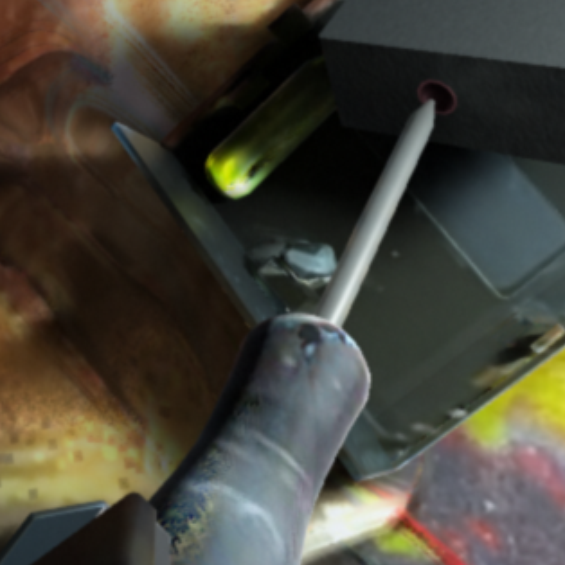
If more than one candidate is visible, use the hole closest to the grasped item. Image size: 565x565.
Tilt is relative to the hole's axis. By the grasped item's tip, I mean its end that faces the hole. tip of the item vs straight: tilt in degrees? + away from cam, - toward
+12°
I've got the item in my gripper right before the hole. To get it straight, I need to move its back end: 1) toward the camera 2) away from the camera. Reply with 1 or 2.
2
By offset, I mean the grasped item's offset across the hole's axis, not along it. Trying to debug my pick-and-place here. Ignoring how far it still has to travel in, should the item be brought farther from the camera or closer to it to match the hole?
Farther
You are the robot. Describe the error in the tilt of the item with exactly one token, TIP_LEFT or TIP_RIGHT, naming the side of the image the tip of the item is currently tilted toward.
TIP_LEFT
